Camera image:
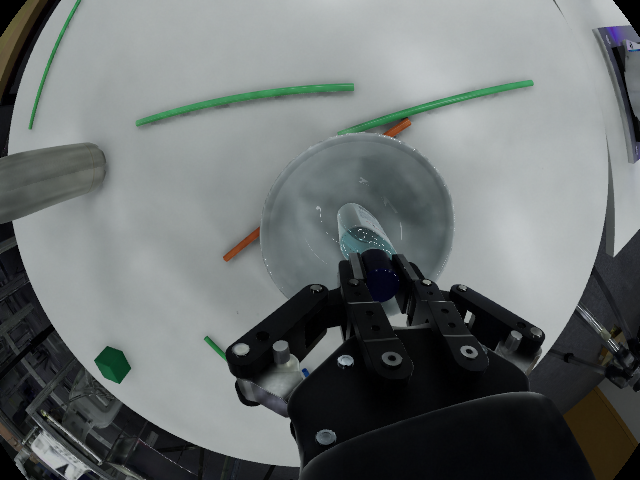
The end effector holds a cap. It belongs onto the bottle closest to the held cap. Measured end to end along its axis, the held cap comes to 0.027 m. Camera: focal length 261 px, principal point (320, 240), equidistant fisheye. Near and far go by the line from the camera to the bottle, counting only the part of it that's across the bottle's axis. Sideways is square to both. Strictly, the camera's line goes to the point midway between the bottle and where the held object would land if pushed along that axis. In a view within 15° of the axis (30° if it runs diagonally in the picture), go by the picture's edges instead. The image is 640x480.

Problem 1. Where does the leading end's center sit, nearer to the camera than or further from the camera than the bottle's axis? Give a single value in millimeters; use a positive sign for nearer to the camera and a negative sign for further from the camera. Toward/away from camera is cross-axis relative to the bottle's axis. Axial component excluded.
-0.2
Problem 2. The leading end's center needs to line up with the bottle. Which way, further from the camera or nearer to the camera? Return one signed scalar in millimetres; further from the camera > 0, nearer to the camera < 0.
-0.2
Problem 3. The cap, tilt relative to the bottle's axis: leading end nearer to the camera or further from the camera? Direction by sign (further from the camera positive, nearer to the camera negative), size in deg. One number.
-5
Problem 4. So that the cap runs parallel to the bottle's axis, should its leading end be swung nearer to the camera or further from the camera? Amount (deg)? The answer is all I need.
Further, 5°
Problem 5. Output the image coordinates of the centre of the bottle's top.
(371, 257)
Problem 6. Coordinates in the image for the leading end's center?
(372, 264)
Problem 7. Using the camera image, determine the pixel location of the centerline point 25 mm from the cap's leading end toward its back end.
(379, 285)
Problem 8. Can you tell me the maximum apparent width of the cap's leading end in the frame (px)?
36 px
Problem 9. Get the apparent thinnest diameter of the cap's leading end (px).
30 px
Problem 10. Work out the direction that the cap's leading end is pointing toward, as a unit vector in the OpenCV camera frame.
[0.02, -0.42, 0.91]
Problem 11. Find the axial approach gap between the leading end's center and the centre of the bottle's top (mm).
11.0 mm
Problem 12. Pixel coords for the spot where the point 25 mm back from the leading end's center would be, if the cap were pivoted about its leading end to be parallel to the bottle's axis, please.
(379, 282)
